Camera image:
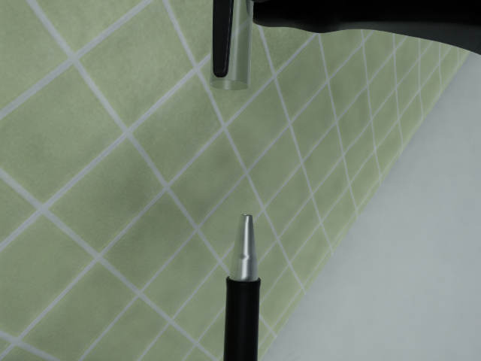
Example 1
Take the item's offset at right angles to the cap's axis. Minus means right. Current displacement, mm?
-5 mm

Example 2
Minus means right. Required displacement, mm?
5 mm
